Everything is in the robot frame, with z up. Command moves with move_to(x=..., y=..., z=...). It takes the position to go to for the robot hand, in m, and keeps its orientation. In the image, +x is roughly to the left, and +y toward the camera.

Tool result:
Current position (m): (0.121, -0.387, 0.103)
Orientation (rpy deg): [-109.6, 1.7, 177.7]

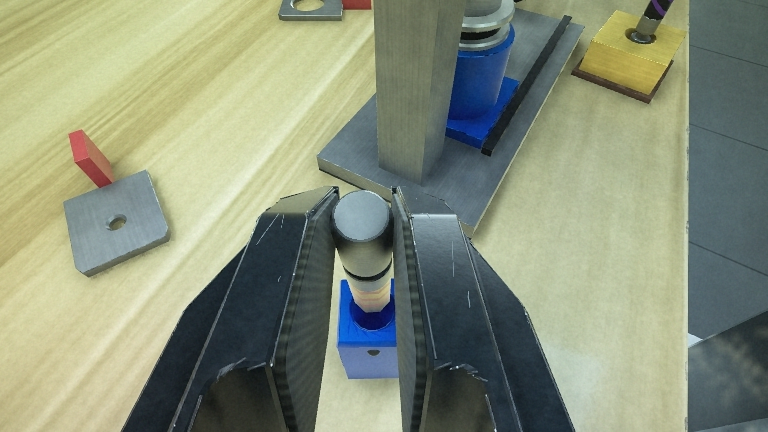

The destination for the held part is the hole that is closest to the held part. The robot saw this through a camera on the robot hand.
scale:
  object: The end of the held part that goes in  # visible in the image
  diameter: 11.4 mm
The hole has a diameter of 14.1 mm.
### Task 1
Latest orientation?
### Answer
[-109.6, 1.7, 177.7]
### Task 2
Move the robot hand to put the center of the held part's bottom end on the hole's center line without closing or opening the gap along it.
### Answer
move_to(x=0.121, y=-0.384, z=0.103)
